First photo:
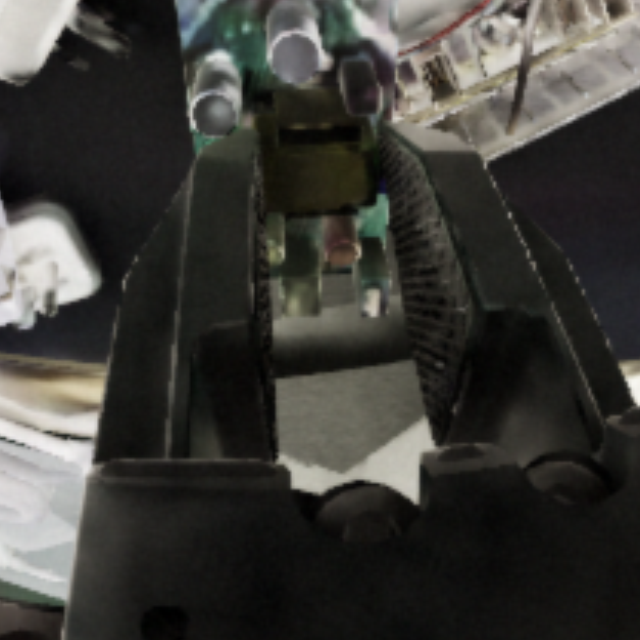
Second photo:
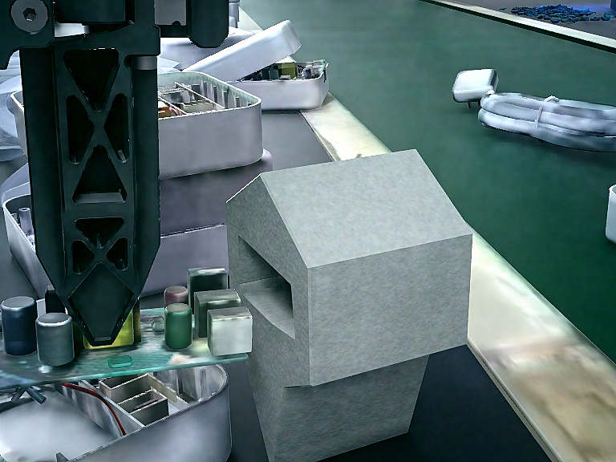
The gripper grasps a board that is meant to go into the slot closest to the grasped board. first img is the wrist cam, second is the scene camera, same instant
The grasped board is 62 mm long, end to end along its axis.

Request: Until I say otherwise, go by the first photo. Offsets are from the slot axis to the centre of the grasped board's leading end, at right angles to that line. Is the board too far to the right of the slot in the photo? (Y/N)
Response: N
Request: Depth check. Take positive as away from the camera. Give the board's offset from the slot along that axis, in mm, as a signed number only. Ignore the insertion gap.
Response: +4.3
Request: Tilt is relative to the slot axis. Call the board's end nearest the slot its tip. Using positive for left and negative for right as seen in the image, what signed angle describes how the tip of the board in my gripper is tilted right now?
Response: 8°
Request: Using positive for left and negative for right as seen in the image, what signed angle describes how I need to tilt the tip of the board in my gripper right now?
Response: -8°
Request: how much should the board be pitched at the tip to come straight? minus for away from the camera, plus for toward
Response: +4°
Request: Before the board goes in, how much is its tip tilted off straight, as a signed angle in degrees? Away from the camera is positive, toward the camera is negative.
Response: +4°
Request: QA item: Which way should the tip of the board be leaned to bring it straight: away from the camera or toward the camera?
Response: The tip should be leaned 4° toward the camera.
